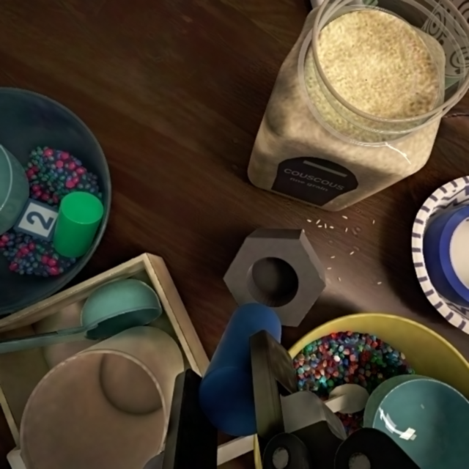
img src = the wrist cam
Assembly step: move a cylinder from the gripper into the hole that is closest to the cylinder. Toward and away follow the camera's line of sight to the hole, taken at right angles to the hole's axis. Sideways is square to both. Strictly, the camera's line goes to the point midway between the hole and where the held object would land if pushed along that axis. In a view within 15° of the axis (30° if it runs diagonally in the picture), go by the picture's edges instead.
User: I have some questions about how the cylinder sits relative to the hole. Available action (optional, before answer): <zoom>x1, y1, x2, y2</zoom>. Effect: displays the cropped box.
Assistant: <zoom>130, 210, 380, 460</zoom>
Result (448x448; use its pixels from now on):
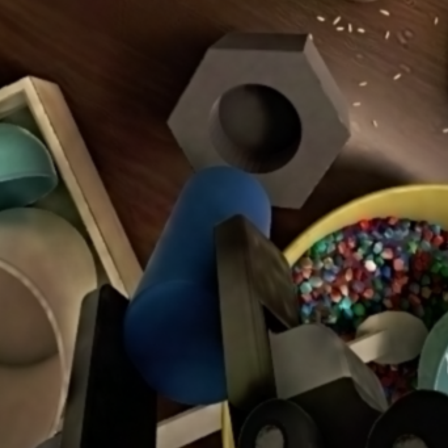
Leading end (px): [224, 208]
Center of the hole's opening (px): [253, 129]
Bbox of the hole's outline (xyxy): [208, 83, 301, 174]
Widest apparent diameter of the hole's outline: 95 px
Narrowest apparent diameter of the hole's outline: 88 px
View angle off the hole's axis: 20°
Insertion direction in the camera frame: [0.26, -0.16, 0.95]
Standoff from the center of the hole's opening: 29.8 mm
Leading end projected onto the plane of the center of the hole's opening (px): [240, 171]
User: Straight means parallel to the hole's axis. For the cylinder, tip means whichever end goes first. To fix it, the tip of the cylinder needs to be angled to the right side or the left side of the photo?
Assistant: It needs to be angled to the right side.
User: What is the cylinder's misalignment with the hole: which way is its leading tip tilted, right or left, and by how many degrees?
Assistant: Left, 4 degrees
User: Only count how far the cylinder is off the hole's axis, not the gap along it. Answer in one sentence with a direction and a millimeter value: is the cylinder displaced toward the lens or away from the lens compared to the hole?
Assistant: It is displaced 17.4 mm away from the lens.
